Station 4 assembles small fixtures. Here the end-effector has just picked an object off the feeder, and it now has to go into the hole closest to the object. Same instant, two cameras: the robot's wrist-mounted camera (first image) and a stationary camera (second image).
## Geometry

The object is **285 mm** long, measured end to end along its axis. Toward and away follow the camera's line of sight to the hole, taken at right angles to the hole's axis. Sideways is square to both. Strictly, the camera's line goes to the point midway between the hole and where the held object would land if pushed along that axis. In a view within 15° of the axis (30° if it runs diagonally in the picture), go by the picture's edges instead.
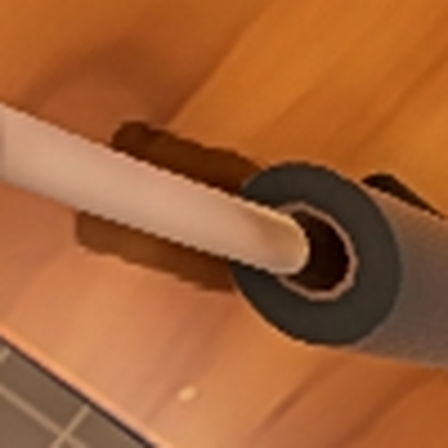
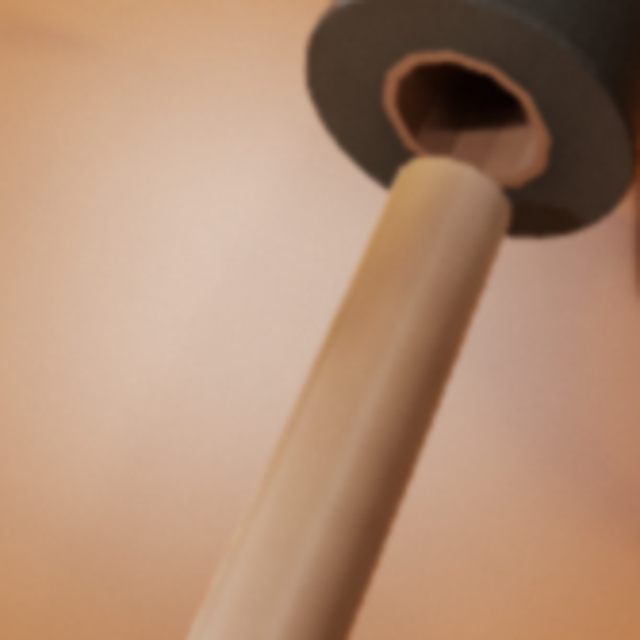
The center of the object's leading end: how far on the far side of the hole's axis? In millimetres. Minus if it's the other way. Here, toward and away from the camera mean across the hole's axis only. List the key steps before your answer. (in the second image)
The second image: leading end at (457, 191), hole at (466, 121)
The first image: leading end at (280, 243), hole at (306, 250)
Let g be the gap along the axis, d the offset away from the second image's camera, and s the offset to the right in the second image
s ≈ 1.7 mm
In the second image it looks 4.6 mm out along the axis: 0.81 g + 0.59 d = 4.6
In the first image it looks 0.2 mm across the axis (down is positive): -0.74 d + 0.67 s = 0.2
Solving: g = 4.8 mm, d = 1.3 mm
Final answer: +1.3
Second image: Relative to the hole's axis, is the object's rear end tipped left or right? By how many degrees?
right, 3°
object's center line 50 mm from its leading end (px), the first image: (97, 182)
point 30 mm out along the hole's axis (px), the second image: (280, 487)
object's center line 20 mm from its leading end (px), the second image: (347, 445)
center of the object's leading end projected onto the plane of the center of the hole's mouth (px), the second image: (482, 141)
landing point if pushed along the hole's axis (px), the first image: (292, 247)
